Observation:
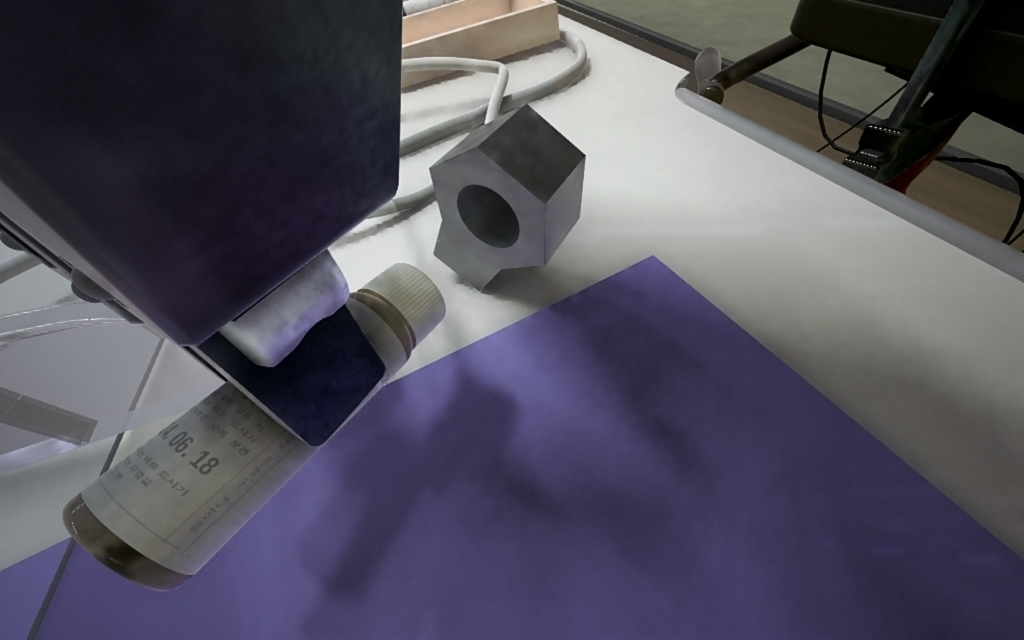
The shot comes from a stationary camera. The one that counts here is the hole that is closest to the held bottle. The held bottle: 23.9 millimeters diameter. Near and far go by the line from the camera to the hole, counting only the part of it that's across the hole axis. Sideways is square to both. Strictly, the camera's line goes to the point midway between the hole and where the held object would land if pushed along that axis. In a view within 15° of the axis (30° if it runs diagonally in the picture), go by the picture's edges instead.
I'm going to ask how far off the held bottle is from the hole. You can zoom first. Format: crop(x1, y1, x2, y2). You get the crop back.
crop(60, 0, 650, 590)
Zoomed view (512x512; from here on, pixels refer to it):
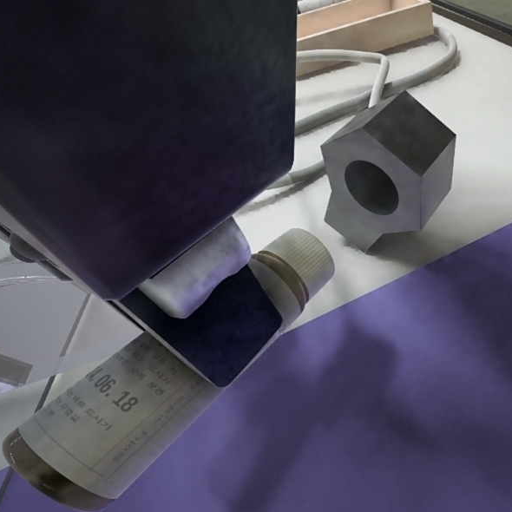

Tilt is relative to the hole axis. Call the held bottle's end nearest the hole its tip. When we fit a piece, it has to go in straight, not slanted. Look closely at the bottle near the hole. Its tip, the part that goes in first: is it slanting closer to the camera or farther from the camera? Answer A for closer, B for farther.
B

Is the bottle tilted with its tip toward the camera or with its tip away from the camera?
It's tilted 5° with its tip away from the camera.

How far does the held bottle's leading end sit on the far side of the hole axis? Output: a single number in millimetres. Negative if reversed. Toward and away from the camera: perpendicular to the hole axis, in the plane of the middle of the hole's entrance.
+0.5

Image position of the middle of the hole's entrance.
(371, 189)

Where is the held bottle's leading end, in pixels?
(311, 253)

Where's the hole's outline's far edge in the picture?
(358, 203)

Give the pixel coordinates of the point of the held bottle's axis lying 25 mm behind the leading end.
(254, 303)

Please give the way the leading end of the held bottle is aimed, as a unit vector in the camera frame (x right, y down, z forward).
[0.53, -0.62, 0.58]

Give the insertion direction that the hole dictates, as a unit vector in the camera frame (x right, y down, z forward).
[0.50, -0.71, 0.50]

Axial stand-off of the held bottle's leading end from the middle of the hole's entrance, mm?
36.9 mm

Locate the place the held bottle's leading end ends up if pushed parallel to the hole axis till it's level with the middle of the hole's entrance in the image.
(370, 190)
